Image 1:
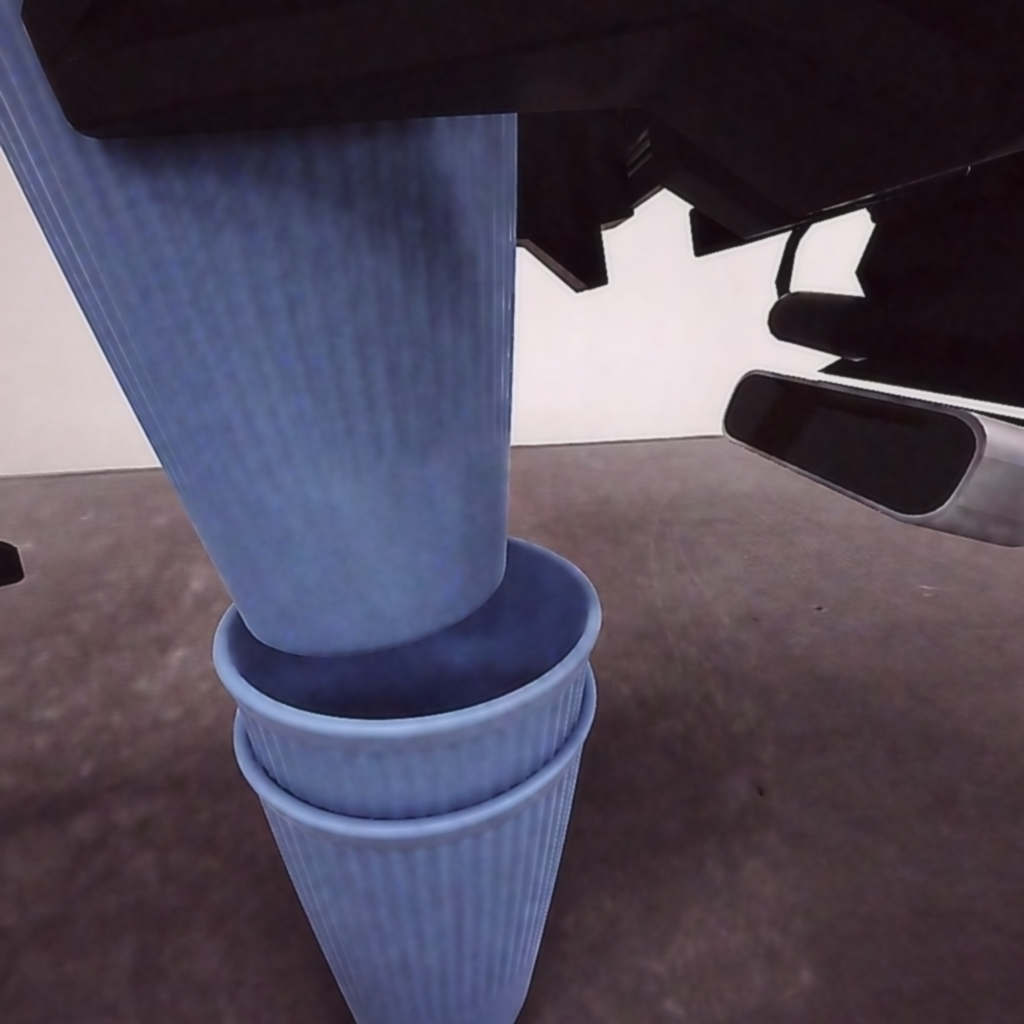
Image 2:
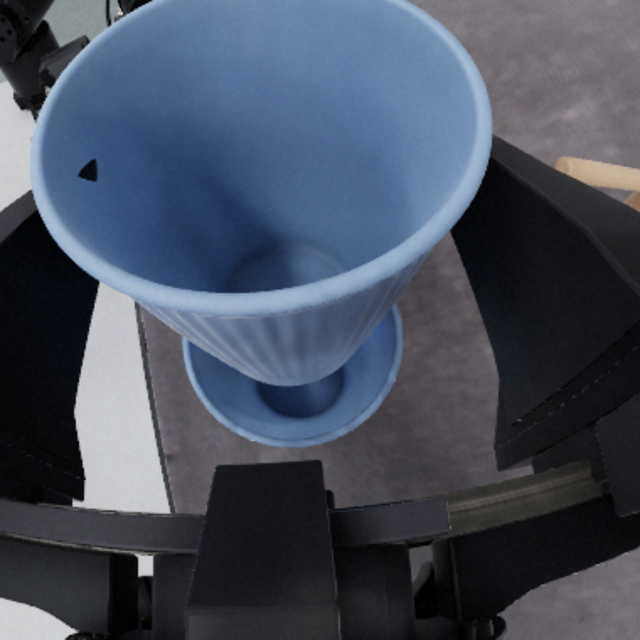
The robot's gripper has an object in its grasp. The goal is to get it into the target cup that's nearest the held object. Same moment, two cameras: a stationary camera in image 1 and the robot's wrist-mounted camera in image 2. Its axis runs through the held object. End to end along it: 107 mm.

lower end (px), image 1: [382, 581]
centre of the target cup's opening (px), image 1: [417, 596]
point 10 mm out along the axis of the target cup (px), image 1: [415, 556]
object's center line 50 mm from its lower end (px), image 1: [333, 349]
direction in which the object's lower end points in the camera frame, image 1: [0.10, 0.93, 0.36]
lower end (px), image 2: [289, 311]
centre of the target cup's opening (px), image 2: [291, 334]
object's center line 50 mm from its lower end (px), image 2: [277, 244]
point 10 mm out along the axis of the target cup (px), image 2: [290, 328]
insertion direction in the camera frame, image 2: [0.09, 0.42, 0.90]
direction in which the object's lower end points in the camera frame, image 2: [0.10, 0.50, 0.86]
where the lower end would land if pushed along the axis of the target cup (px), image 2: [289, 314]
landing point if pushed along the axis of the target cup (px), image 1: [383, 598]
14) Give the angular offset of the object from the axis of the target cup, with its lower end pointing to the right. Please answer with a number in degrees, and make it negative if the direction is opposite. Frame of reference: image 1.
6
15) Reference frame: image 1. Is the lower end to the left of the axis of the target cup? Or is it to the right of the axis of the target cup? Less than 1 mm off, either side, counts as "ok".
left
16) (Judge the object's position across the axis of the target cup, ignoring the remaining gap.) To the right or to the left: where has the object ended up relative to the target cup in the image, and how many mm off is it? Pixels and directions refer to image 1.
To the left, 7.6 mm
